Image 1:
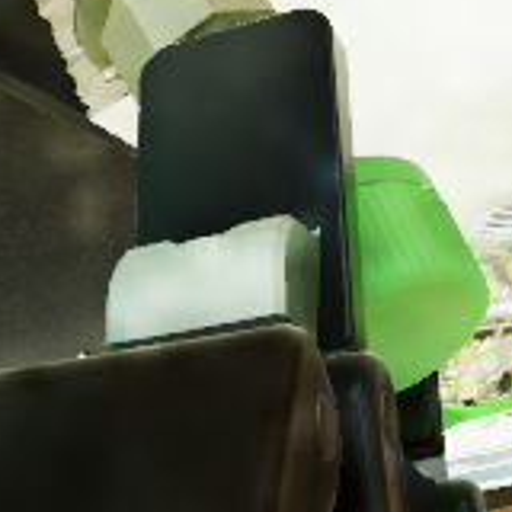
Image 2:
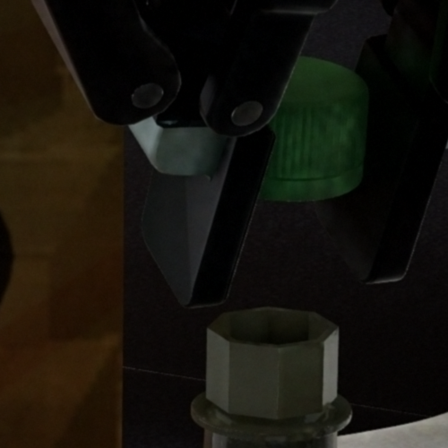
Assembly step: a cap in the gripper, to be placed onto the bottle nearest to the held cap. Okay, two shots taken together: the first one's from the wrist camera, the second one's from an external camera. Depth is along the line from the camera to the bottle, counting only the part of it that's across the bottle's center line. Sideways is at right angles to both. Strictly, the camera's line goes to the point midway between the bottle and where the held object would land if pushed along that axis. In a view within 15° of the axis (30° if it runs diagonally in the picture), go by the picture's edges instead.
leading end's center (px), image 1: [324, 233]
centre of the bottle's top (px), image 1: [220, 75]
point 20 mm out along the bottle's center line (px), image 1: [295, 193]
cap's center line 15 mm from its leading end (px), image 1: [378, 345]
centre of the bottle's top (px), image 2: [272, 326]
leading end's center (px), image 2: [280, 171]
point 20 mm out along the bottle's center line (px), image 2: [275, 207]
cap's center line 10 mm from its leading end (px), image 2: [284, 112]
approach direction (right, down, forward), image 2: [-0.02, 0.96, 0.29]
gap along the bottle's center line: 25.8 mm
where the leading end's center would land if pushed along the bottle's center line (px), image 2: [277, 325]
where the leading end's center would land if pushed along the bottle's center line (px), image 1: [225, 78]
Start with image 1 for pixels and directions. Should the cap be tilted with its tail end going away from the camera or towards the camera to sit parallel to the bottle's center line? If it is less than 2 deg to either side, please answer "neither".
neither
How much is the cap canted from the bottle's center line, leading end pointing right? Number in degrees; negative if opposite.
+6
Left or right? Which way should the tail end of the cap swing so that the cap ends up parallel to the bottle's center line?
right
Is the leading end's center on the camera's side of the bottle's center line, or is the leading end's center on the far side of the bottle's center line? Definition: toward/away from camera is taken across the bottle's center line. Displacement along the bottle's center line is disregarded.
far side
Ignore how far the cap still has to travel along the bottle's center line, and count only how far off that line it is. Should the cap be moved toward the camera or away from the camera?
toward the camera
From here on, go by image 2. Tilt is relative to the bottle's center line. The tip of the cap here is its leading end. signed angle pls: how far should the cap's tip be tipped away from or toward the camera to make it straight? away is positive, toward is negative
-5°
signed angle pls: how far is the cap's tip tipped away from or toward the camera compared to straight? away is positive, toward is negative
+5°
